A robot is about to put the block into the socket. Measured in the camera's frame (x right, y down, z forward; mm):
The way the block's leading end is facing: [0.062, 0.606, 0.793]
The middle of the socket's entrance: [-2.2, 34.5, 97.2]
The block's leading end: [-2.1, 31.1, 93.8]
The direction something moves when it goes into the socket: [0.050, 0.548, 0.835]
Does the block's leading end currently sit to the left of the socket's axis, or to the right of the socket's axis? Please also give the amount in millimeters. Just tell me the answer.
0 mm

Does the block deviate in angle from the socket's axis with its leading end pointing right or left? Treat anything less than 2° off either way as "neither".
neither

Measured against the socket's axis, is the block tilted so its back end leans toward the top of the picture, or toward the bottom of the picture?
Up

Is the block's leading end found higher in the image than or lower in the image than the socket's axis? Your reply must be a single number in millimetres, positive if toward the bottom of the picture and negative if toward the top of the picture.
-1
